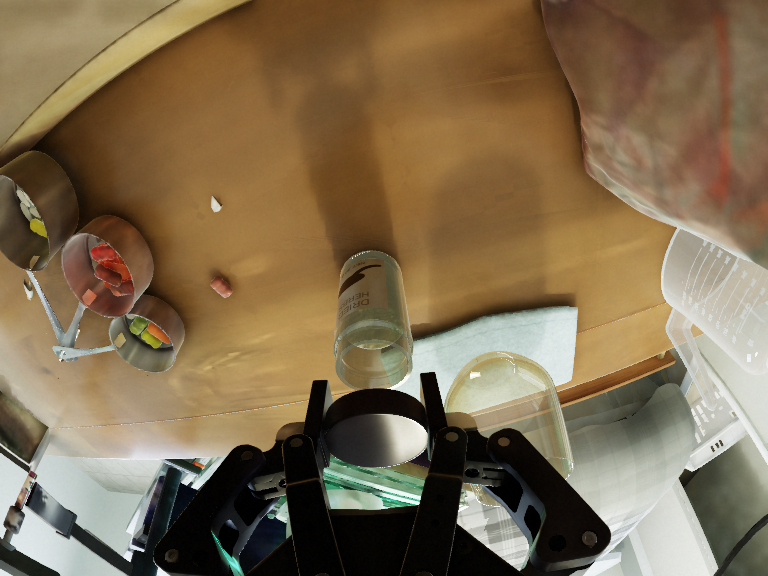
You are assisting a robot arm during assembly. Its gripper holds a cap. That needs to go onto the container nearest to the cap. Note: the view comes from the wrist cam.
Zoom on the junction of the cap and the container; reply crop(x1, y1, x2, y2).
crop(320, 320, 480, 480)
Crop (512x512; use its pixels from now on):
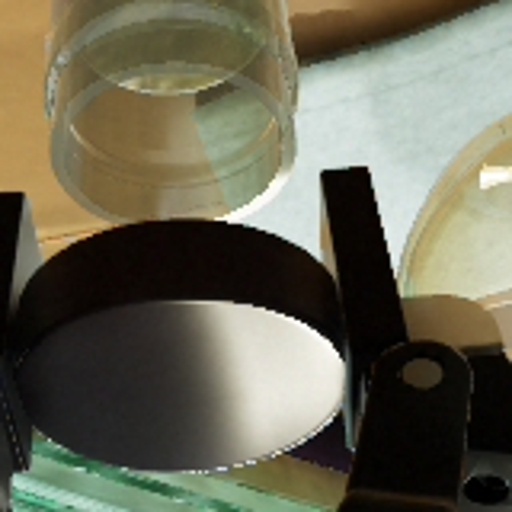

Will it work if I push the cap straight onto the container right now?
Yes. It's lined up and straight, so guide it straight on.

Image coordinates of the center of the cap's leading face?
(180, 321)

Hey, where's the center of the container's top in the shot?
(173, 154)

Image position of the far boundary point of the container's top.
(176, 234)

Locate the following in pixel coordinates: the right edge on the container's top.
(298, 149)

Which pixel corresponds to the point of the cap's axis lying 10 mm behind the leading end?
(182, 382)

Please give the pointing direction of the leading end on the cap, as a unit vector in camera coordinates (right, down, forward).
[-0.04, -0.55, 0.84]

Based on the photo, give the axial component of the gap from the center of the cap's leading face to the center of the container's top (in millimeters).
32.1

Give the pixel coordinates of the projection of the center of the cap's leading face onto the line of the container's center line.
(179, 322)

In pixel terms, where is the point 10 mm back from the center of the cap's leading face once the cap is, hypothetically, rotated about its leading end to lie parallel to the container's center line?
(182, 383)

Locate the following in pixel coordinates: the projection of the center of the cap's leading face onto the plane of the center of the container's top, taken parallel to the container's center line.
(173, 153)
